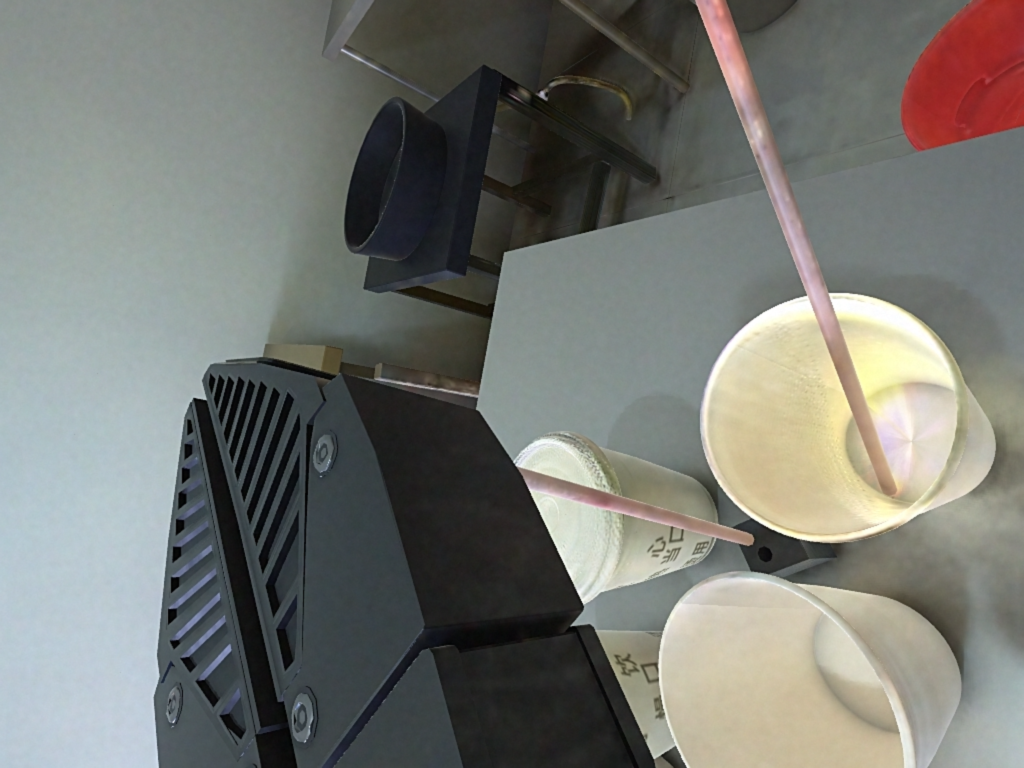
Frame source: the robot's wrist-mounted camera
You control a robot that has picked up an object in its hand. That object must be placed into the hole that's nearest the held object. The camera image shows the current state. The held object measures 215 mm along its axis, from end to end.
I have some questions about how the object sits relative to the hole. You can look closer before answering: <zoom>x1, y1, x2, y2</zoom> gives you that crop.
<zoom>690, 490, 790, 590</zoom>
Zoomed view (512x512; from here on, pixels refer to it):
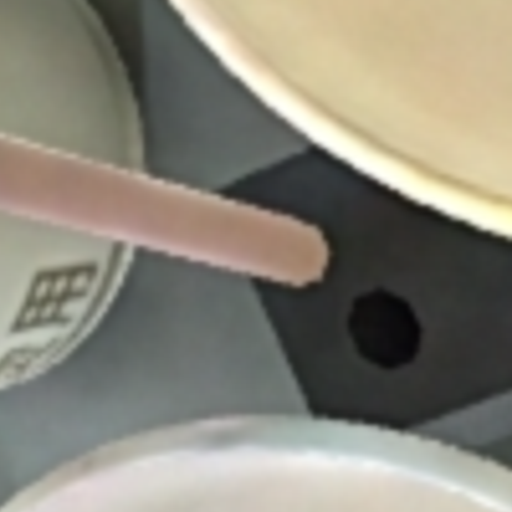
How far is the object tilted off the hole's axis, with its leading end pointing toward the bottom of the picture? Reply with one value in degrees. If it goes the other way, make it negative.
7
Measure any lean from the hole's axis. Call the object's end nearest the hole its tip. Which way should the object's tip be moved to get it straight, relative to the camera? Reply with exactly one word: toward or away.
toward
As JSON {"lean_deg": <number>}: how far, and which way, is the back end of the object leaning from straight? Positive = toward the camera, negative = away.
{"lean_deg": 6}
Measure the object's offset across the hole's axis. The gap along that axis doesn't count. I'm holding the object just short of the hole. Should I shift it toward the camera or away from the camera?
I should shift it toward the camera.
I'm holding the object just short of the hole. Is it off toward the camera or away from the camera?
It's off away from the camera.
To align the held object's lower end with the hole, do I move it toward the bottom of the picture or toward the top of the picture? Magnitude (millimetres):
7 mm down
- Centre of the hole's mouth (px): (384, 329)
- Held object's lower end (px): (299, 253)
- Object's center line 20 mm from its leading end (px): (189, 223)
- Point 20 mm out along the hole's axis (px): (261, 334)
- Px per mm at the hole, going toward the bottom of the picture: 11.8
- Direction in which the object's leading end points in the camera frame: [0.74, 0.31, 0.61]
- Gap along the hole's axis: 10 mm
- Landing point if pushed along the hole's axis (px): (358, 252)
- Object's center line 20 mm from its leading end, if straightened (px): (170, 254)
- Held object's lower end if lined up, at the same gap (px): (324, 331)
